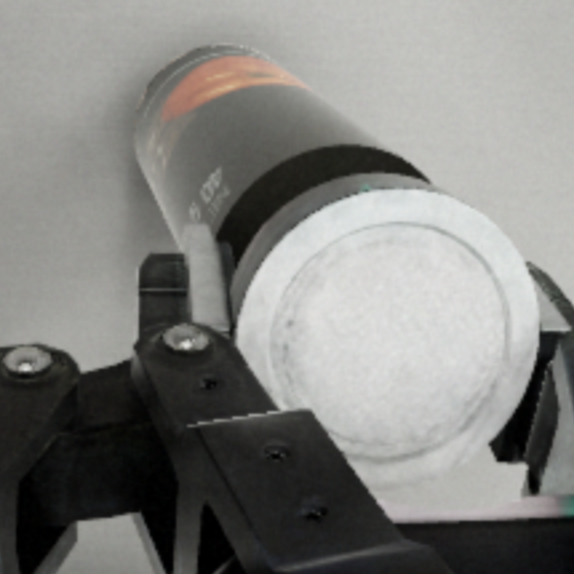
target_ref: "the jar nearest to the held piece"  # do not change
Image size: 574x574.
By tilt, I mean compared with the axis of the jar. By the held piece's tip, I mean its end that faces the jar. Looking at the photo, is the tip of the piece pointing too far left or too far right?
It's pointing too far right.
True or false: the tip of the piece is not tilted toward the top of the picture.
True
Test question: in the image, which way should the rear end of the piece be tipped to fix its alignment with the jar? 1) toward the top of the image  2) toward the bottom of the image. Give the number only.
2
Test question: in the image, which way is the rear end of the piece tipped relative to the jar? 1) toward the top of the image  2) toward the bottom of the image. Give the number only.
1
